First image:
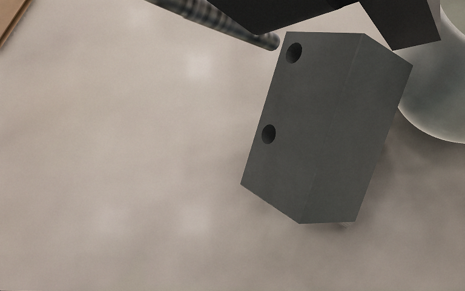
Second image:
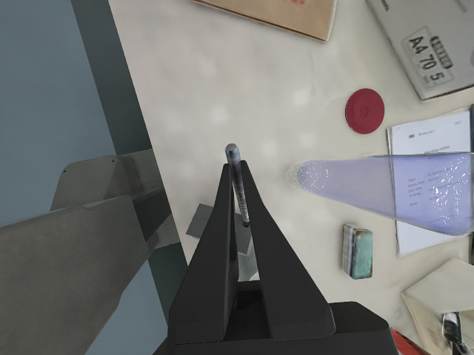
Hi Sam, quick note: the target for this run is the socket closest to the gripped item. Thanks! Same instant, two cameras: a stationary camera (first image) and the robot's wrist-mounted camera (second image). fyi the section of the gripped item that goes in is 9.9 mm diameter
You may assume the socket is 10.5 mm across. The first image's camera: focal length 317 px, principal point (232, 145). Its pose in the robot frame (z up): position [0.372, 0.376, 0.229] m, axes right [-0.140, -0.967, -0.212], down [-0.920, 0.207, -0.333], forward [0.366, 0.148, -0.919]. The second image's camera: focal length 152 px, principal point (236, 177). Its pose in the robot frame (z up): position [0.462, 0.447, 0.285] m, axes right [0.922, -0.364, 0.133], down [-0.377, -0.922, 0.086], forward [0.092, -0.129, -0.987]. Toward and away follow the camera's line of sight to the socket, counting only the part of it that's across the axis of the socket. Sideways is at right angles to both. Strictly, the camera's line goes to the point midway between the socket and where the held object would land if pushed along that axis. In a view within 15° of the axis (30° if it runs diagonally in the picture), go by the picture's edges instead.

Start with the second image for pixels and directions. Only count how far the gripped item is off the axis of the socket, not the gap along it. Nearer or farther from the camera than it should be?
farther
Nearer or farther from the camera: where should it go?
nearer
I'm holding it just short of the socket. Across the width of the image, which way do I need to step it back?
To the left.
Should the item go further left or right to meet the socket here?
left
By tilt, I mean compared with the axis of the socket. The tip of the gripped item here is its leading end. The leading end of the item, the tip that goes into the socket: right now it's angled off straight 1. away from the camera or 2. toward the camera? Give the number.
2
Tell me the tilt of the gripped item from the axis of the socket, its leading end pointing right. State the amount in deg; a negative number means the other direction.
-1
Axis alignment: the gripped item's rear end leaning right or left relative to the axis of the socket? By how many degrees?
right, 1°
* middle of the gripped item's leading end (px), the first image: (275, 43)
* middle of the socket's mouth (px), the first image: (293, 53)
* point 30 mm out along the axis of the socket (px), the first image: (249, 32)
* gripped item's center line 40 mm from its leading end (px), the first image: (204, 12)
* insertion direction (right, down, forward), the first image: [0.78, 0.13, 0.61]
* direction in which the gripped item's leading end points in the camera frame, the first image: [0.80, 0.13, 0.58]
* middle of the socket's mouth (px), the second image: (246, 223)
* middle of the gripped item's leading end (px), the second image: (246, 219)
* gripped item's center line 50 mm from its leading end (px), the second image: (243, 202)
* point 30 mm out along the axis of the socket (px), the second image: (243, 216)
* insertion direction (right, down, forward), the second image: [0.13, 0.52, 0.84]
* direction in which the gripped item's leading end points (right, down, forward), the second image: [0.12, 0.56, 0.82]
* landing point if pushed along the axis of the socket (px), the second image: (247, 221)
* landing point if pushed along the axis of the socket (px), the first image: (290, 50)
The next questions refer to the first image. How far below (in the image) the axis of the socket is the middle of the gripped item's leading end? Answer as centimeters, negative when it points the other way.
-0.05
